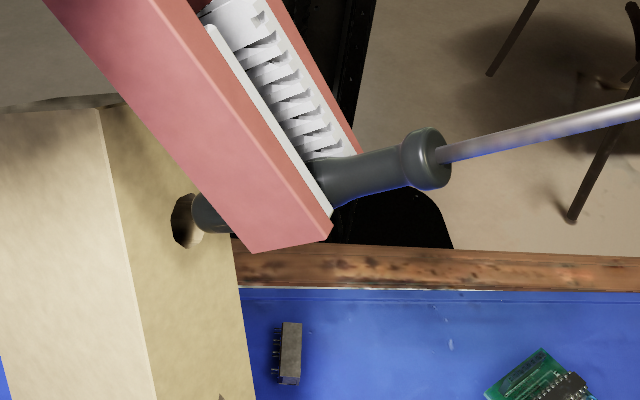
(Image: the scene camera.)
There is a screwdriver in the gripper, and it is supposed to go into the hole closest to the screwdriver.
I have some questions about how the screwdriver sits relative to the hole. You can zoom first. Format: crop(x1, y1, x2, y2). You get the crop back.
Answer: crop(130, 160, 250, 280)
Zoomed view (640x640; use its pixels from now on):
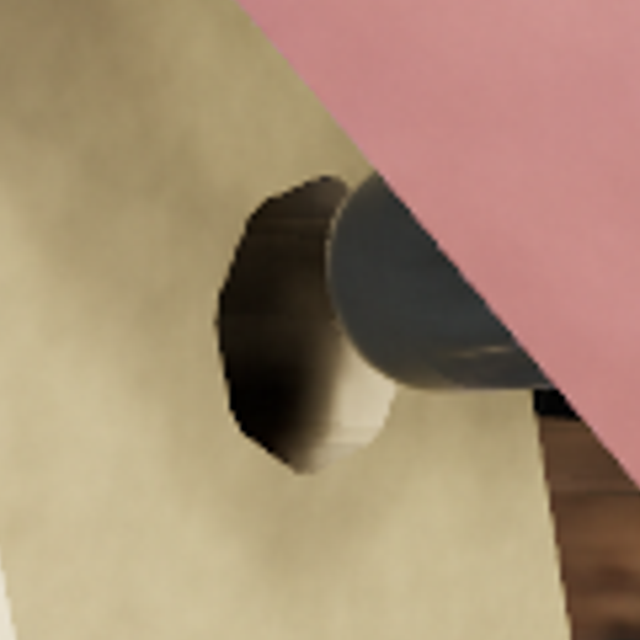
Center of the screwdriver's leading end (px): (391, 283)
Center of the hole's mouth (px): (317, 324)
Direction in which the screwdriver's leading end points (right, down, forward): [-0.79, 0.18, 0.59]
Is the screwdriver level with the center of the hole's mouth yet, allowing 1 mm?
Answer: No
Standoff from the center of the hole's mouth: 5.4 mm
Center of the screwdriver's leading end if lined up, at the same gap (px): (416, 329)
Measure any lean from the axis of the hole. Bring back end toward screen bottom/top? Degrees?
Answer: Toward screen bottom, 11°
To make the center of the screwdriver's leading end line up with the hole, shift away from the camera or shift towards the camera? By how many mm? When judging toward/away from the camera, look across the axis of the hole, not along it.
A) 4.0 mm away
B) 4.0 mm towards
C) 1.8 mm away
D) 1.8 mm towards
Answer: C
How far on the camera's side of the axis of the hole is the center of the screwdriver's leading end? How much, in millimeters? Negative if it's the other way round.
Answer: 1.8
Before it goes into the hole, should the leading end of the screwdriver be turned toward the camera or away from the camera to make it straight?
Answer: toward
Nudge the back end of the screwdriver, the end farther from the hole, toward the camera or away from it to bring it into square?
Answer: Away from it
